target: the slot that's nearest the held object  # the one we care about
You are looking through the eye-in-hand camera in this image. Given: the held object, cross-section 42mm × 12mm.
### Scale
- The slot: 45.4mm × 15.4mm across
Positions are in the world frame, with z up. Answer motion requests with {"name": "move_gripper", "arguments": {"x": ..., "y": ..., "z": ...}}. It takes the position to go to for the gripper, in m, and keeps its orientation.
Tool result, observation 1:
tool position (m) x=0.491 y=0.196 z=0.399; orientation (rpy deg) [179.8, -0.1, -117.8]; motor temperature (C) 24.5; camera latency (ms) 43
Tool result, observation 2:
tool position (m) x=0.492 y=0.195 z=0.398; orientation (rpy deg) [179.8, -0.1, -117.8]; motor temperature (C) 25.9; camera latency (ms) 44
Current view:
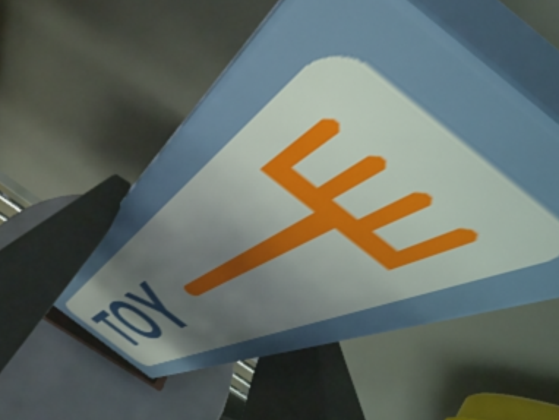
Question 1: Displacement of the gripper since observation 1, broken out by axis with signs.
x=0.001 y=-0.001 z=-0.001

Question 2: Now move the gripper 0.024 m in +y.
{"name": "move_gripper", "arguments": {"x": 0.492, "y": 0.219, "z": 0.398}}

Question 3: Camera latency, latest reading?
44 ms
